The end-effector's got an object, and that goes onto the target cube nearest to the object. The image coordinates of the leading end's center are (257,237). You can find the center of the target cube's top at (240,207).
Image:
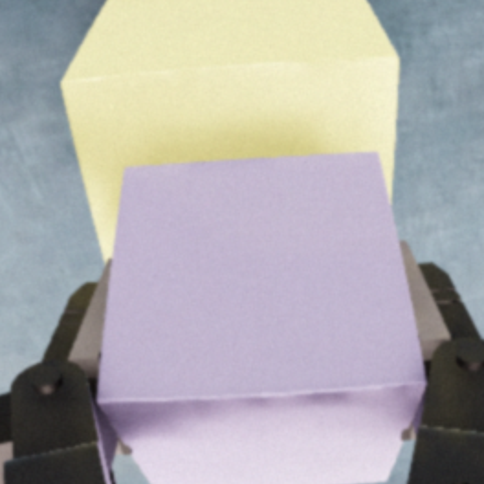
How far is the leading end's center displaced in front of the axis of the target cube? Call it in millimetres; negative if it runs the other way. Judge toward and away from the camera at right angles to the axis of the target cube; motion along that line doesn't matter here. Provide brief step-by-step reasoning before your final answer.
Leading end at (257,237), target cube at (240,207)
Gap along the axis ≈ 7.3 mm
Pushed straight on, it lands at (256,217)
Its miss has a component of 10.5 px away from the viewer
Scale that way ≈ 3.5 px/mm
Offset = 10.5 / 3.5 = 3.0 mm
So: -3.0

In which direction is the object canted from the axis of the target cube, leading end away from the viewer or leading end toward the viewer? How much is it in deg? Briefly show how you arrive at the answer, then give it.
If it were straight, the object would be seen about 39° from end-on
It's seen about 51° from end-on
Its tail end leans 51 - 39 = 12° away from the viewer, so its leading end points toward the viewer
So: Toward, 12 deg

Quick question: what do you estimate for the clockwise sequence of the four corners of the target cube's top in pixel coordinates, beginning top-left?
(57,81), (401,56), (383,305), (119,321)

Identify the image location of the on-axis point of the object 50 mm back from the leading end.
(267,453)

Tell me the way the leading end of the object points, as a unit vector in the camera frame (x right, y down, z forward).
[-0.04, -0.76, 0.65]

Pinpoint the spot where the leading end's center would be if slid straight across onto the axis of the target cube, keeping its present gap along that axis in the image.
(240,227)

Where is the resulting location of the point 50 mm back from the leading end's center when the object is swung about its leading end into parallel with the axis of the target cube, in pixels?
(265,425)
